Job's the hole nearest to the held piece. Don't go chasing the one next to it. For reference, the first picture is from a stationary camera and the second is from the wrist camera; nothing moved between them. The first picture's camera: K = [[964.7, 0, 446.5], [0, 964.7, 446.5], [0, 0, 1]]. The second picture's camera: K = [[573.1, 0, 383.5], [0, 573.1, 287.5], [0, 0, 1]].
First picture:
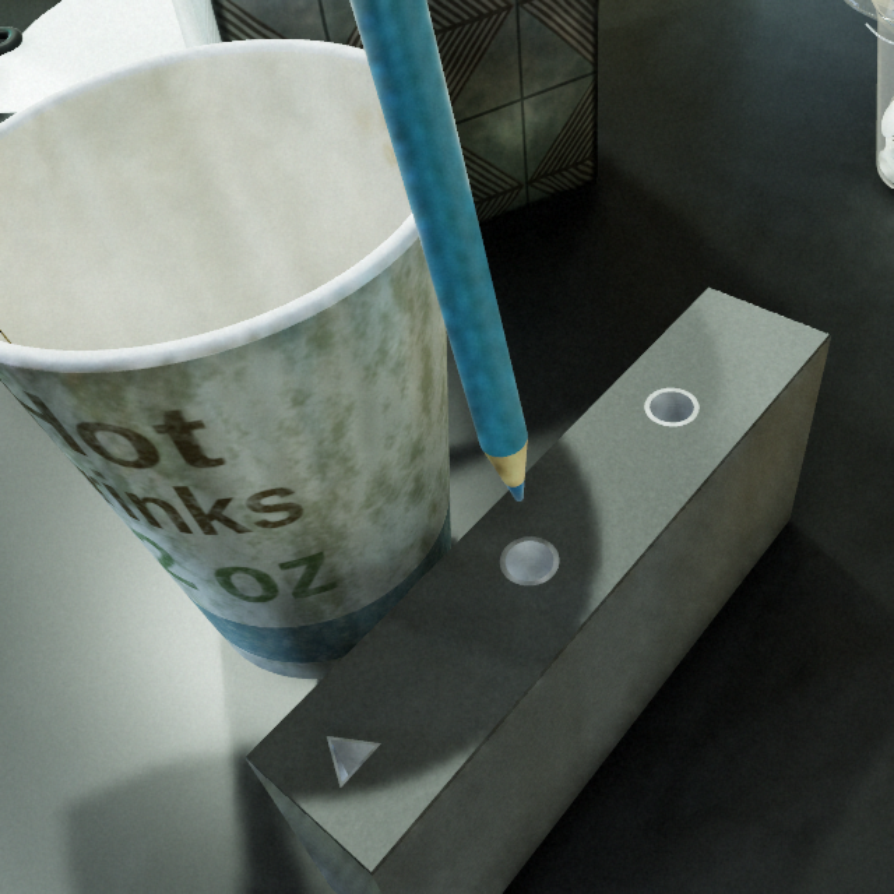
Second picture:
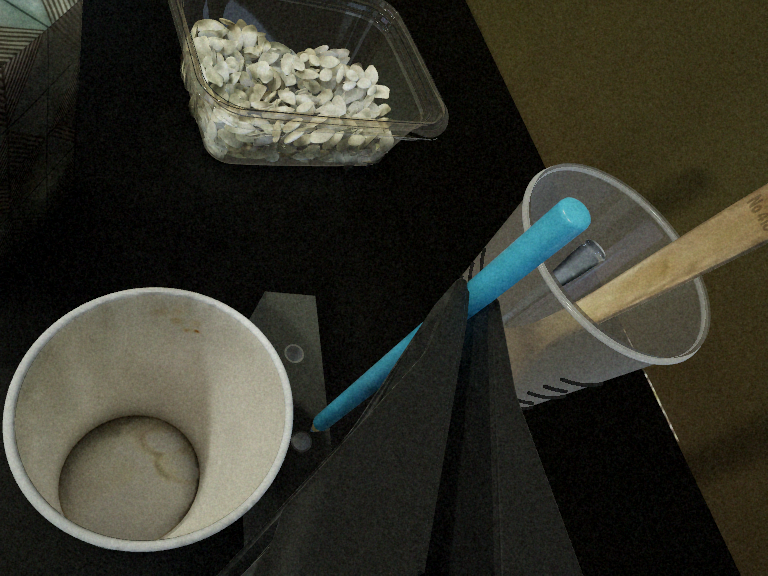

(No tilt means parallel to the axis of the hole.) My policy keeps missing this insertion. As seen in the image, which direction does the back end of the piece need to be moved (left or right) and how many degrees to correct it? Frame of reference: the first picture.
Right, 5 degrees
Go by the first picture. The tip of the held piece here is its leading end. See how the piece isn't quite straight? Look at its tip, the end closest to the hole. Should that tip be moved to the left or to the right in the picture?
Left
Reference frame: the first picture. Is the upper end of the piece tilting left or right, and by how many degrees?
Left, 5 degrees
